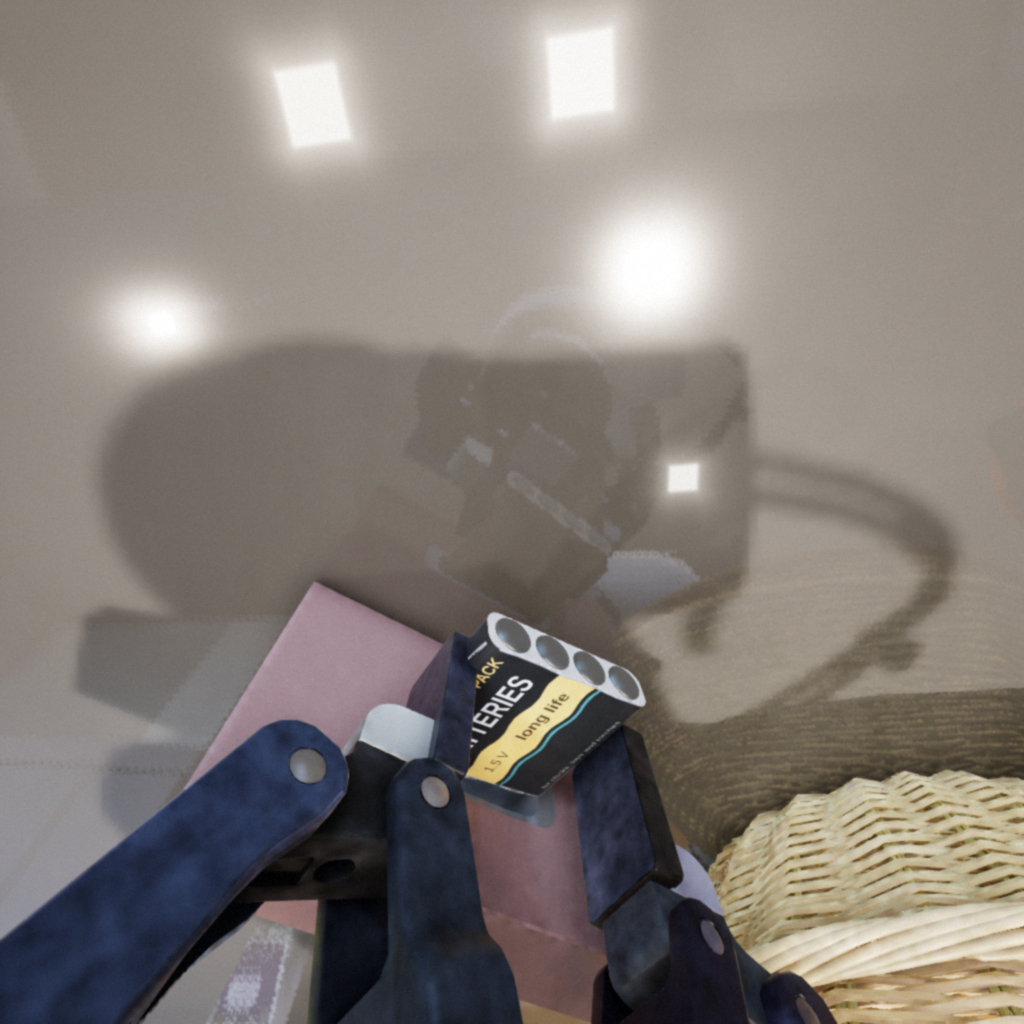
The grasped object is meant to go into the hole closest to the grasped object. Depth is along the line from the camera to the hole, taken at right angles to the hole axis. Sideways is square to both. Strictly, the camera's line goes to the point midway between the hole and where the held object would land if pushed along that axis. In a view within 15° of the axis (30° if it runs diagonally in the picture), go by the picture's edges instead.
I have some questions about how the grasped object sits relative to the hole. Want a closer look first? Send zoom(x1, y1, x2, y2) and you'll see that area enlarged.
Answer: zoom(220, 580, 560, 920)
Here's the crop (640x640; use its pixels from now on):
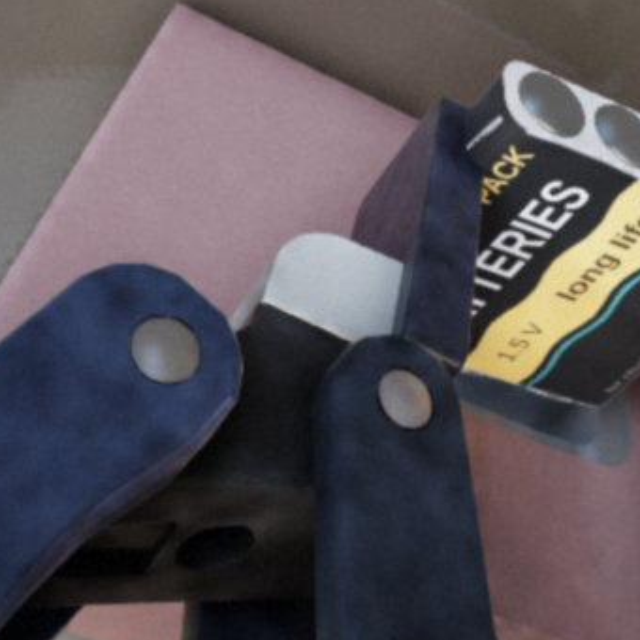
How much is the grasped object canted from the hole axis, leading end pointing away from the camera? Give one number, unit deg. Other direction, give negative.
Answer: -2.4
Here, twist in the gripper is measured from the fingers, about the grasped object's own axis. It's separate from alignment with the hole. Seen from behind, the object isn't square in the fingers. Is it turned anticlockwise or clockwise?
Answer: anticlockwise
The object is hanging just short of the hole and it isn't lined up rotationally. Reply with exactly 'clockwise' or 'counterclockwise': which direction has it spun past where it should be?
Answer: counterclockwise
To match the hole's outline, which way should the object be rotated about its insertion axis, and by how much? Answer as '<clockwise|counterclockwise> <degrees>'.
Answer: clockwise 8.3
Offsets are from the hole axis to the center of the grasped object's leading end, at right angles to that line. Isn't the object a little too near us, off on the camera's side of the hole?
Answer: No
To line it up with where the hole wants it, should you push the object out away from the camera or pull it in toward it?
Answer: Pull in
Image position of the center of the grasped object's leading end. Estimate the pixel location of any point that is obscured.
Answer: [474, 340]
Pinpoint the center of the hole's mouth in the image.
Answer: [460, 355]
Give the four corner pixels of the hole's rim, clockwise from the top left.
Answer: [322, 253], [598, 375], [598, 456], [299, 331]
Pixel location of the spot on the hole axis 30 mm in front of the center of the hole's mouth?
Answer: [581, 230]
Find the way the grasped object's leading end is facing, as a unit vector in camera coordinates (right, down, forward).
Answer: [-0.56, 0.73, 0.39]
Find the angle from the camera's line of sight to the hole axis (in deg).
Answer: 41.7
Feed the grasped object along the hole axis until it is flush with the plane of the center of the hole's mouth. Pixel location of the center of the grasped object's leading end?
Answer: [467, 347]
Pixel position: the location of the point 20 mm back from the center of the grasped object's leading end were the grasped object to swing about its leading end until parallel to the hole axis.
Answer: [552, 259]
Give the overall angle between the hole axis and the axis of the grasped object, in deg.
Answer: 2.5
